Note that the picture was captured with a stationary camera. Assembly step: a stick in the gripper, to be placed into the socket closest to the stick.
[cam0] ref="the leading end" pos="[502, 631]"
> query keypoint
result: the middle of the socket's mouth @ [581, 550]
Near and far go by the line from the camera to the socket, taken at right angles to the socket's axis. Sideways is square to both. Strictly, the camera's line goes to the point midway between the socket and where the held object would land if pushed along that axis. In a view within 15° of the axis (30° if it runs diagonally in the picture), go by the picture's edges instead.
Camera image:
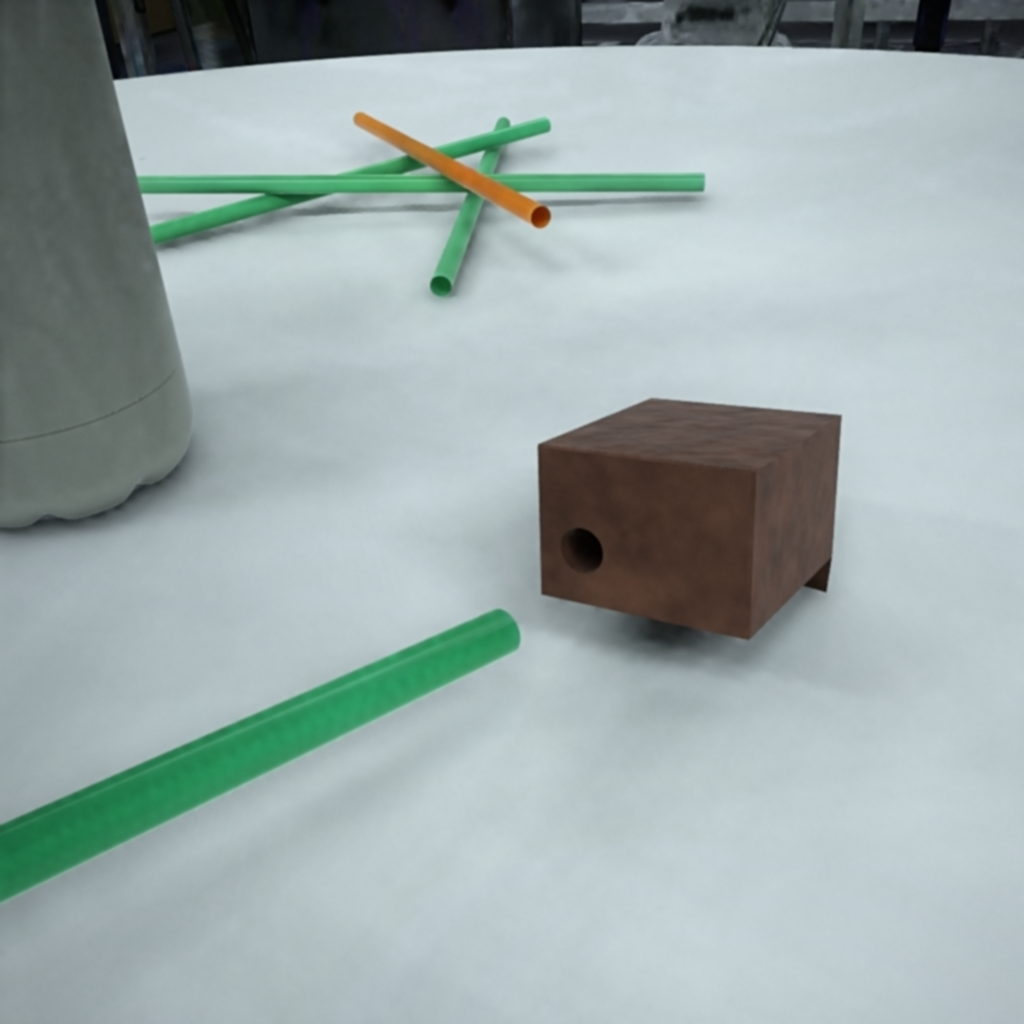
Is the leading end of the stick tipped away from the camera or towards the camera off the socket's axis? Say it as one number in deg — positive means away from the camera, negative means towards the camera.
-7
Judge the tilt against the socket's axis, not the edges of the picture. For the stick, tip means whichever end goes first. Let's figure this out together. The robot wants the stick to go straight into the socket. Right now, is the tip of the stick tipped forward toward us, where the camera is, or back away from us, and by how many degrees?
Forward toward us, 7 degrees.
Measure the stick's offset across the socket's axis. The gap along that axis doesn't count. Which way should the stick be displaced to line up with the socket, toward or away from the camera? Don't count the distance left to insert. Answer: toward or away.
toward
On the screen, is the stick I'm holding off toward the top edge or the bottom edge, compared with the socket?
bottom
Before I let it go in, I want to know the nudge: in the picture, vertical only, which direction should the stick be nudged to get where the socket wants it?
Up
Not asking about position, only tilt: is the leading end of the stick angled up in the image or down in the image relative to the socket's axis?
Down
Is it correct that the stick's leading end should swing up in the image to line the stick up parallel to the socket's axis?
Yes
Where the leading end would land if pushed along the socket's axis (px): [577, 583]
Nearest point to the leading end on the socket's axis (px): [506, 595]
